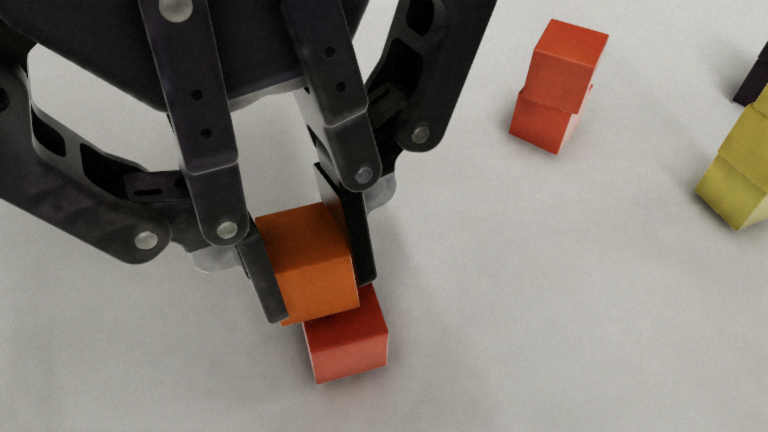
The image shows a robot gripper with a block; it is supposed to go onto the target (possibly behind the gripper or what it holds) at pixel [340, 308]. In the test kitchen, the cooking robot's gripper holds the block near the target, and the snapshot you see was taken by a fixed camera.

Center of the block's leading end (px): (314, 287)
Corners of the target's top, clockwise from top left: (294, 285), (367, 267), (389, 332), (310, 354)
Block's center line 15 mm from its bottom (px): (306, 258)
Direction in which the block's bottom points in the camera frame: [0.08, 0.69, 0.72]
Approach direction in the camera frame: [-0.02, 0.62, 0.78]
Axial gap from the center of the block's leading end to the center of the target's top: 3 mm
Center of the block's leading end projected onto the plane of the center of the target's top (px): (315, 292)
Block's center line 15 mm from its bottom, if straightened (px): (310, 261)
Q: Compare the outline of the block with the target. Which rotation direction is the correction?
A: Counterclockwise
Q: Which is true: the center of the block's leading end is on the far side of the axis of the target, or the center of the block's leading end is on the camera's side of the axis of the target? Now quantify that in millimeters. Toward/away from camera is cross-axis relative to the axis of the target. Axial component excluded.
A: 7 mm to the far side
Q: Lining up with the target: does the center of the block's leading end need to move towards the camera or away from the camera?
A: Towards
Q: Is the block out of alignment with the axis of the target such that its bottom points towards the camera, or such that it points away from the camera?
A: Towards
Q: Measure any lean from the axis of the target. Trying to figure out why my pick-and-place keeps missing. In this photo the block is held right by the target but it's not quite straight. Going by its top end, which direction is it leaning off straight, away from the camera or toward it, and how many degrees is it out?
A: Away from the camera, 6°
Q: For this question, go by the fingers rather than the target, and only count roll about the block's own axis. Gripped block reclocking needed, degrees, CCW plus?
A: +12°
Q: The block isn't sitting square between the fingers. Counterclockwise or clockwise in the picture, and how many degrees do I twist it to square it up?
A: Counterclockwise, 12°
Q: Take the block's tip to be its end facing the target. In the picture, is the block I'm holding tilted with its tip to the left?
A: No
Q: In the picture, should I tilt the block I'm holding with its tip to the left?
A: Yes
